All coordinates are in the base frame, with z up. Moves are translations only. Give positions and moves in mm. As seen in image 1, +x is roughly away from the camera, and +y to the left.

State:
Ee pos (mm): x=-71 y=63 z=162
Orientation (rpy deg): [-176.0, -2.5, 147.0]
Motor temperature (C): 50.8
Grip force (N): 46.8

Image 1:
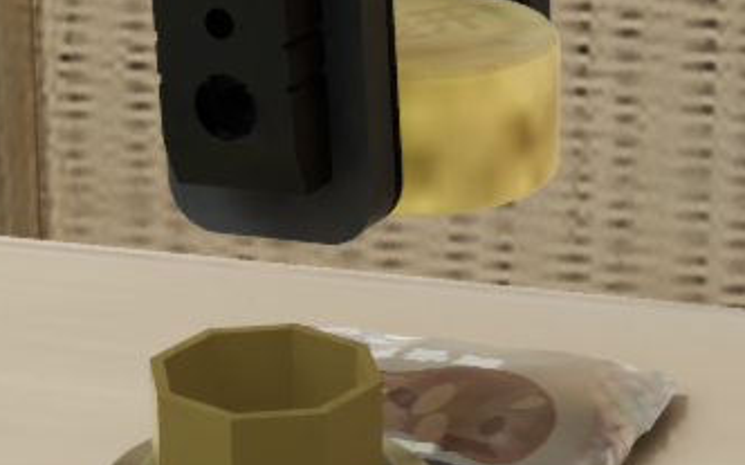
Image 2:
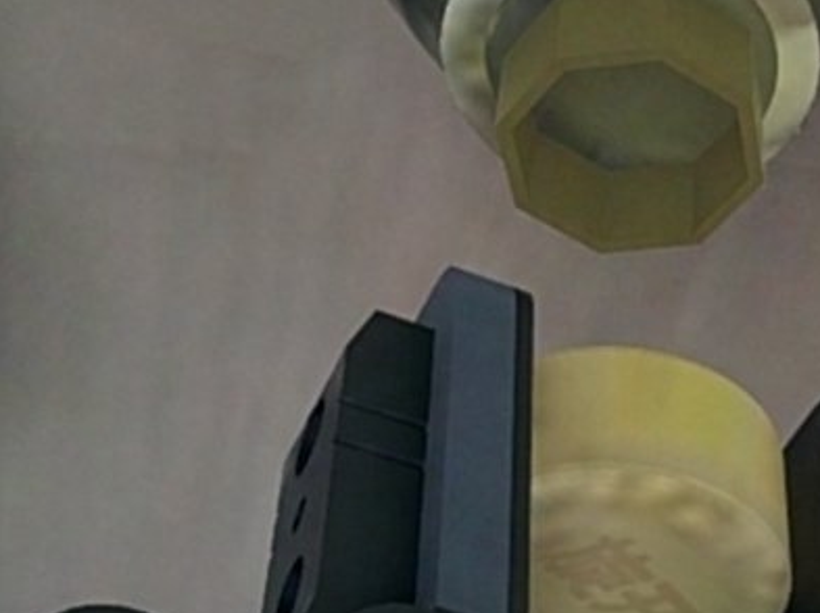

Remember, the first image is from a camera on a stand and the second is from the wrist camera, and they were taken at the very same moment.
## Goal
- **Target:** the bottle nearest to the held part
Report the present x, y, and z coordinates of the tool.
x=-71 y=63 z=162
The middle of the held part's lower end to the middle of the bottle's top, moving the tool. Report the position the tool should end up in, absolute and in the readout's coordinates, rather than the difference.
x=-68 y=78 z=139
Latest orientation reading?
[-176.0, -2.5, 147.0]
